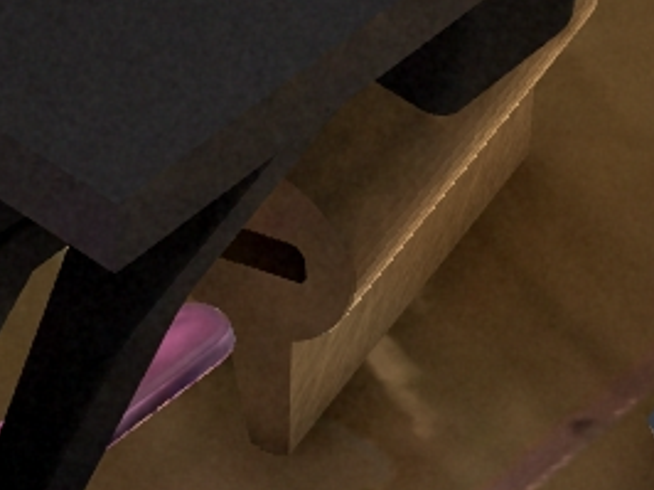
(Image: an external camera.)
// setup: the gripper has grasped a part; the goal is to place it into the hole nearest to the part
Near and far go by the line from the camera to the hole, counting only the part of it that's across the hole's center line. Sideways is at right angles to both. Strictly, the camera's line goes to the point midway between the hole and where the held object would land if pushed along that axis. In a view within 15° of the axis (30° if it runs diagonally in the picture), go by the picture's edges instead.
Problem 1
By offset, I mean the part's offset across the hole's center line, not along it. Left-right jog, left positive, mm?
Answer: 1.6 mm
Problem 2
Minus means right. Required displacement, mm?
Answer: 1.6 mm
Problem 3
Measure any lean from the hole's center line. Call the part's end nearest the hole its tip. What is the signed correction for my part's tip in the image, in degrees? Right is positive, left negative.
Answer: -11.0°
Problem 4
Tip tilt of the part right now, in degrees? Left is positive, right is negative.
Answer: -11.0°
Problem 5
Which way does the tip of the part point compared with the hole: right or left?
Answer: Right
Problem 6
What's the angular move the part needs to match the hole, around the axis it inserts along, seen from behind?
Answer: 13.3 degrees clockwise
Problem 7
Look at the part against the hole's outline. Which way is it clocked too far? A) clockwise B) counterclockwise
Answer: B
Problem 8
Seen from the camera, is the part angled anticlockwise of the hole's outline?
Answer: Yes
